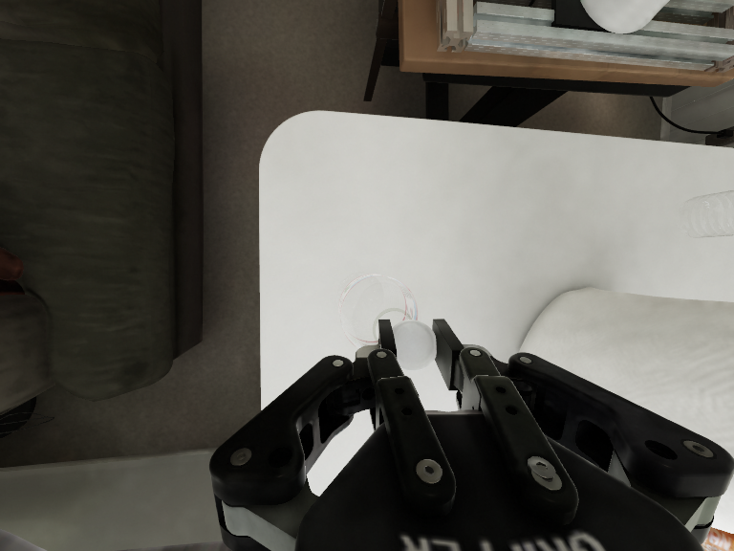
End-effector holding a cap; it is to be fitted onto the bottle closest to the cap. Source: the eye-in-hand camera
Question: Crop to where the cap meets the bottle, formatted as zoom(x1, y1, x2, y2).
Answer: zoom(340, 300, 450, 410)
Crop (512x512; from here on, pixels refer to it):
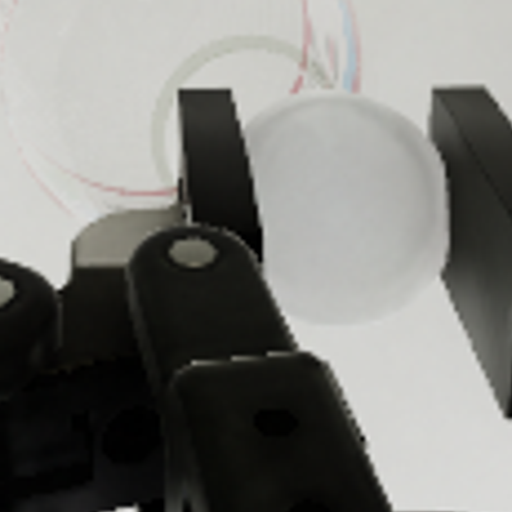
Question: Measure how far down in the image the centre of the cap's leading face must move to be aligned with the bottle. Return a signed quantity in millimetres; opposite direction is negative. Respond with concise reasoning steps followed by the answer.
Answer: Leading end at [326, 201], bottle at [268, 153]
Gap along the axis ≈ 6.0 mm
Pushed straight on, it lands at [312, 187]
Its miss has a component of 35.9 px down in the image
Scale that way ≈ 7.47 px/mm
Offset = 35.9 / 7.47 = 4.8 mm
Final answer: -4.8
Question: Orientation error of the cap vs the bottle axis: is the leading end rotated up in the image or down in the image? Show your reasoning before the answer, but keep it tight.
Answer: Leading end at [326, 201]
10 mm back along its center line: [340, 210]
If it were straight, that would be at [351, 225]
The difference has a component of 14.8 px up in the image
At about 8.19 px/mm, that's 14.8 / 8.19 = 1.8 mm
Its back end leans asin(1.8 / 10) = 10° that way, so its leading end points down in the image
Final answer: Down
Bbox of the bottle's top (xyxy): [184, 69, 350, 237]
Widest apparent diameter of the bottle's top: 171 px
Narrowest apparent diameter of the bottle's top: 161 px
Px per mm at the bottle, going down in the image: 7.5
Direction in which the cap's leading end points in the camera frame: [-0.01, 0.13, 0.99]
